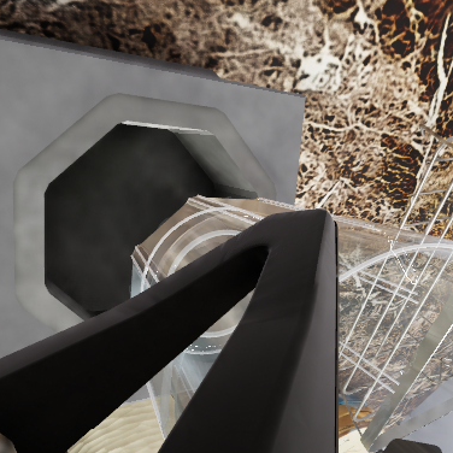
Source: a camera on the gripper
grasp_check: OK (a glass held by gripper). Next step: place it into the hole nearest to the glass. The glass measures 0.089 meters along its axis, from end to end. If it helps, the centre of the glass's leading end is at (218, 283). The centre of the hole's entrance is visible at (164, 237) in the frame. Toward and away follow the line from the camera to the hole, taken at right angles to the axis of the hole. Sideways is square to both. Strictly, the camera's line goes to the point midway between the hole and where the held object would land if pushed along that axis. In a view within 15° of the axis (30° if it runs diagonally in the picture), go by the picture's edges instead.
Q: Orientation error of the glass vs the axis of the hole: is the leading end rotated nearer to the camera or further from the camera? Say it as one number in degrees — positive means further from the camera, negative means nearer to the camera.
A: +1
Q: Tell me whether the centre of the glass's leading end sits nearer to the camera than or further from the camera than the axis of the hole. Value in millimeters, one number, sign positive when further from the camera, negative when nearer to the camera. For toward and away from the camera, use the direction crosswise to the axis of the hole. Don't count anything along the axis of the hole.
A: +25
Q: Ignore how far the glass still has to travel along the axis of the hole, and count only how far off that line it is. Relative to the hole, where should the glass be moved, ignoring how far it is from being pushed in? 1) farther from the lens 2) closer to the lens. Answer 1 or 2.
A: 2
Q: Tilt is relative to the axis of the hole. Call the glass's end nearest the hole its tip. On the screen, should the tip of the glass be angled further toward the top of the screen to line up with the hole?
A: No
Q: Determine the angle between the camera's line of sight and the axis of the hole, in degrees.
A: 24°
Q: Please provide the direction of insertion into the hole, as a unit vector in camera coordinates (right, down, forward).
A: [-0.58, -0.22, 0.78]
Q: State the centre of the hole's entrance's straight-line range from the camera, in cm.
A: 16.5 cm
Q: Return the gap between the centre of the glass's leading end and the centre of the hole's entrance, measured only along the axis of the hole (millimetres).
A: 5 mm
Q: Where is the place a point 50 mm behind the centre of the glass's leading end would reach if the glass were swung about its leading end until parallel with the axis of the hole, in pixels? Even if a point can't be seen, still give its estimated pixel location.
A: (304, 331)
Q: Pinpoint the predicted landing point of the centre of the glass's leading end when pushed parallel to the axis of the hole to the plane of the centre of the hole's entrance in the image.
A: (212, 279)
